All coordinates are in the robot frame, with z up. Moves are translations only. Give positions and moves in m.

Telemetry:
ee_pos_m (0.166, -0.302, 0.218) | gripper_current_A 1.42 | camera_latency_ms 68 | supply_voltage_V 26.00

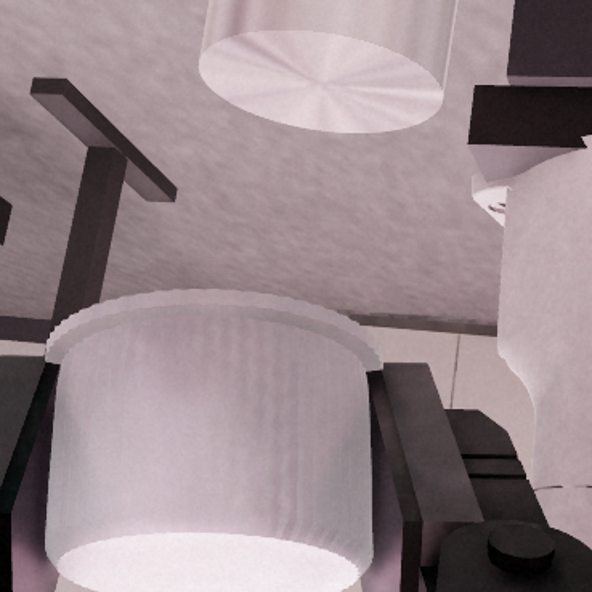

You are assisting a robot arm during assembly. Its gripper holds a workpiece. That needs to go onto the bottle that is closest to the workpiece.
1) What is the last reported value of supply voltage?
26.00 V
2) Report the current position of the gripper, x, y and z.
(0.166, -0.302, 0.218)
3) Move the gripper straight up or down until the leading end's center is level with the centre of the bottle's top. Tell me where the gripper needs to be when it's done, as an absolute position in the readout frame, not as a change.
(0.166, -0.302, 0.189)
